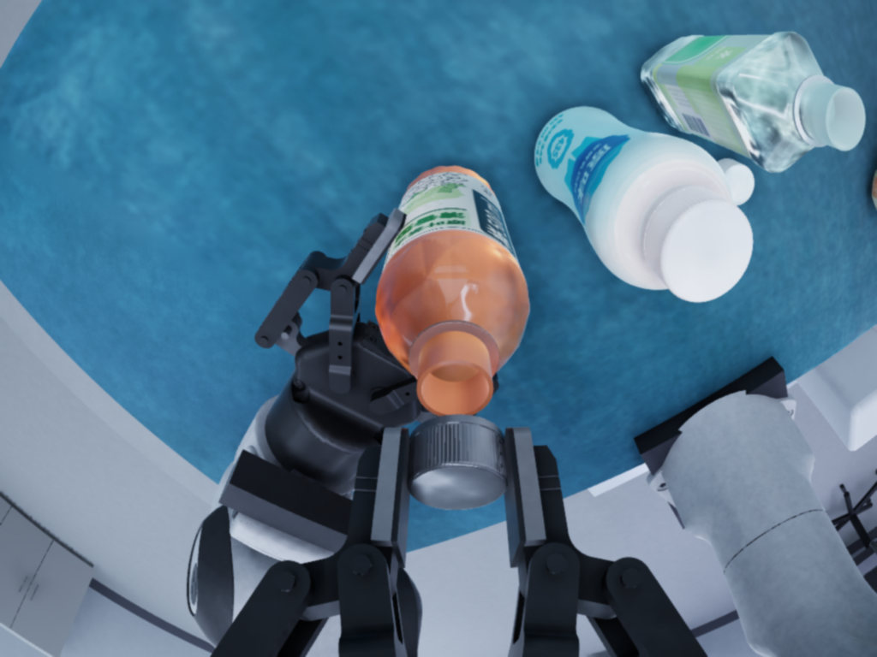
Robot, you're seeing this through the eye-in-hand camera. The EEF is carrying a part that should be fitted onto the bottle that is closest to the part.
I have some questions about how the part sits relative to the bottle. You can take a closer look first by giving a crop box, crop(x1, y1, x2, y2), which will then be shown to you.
crop(350, 280, 580, 510)
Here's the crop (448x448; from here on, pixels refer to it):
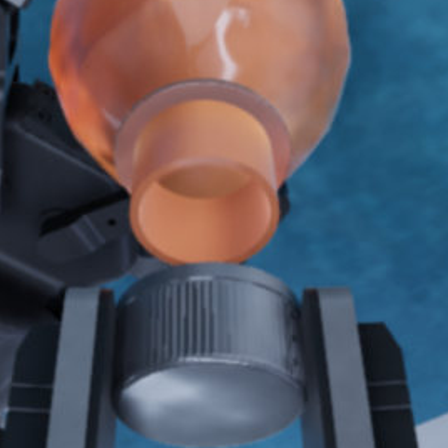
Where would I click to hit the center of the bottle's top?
[204, 216]
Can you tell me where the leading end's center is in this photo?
[208, 316]
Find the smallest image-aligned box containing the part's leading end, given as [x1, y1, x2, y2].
[115, 261, 300, 363]
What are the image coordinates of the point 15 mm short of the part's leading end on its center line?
[209, 397]
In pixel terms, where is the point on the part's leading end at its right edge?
[300, 314]
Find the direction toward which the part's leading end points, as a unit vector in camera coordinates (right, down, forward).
[0.01, -0.66, 0.75]
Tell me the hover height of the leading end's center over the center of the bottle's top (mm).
14.4 mm
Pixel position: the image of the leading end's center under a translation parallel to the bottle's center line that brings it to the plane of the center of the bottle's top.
[206, 256]
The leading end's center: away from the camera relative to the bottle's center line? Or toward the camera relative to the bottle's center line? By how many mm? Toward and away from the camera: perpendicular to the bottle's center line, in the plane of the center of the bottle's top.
away, 9.3 mm
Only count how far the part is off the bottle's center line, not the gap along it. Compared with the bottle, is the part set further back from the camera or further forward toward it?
Further back
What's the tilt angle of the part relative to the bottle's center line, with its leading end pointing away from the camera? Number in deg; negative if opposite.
-9
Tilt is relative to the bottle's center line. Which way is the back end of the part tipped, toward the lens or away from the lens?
Away from the lens
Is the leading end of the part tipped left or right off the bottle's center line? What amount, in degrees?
right, 1°
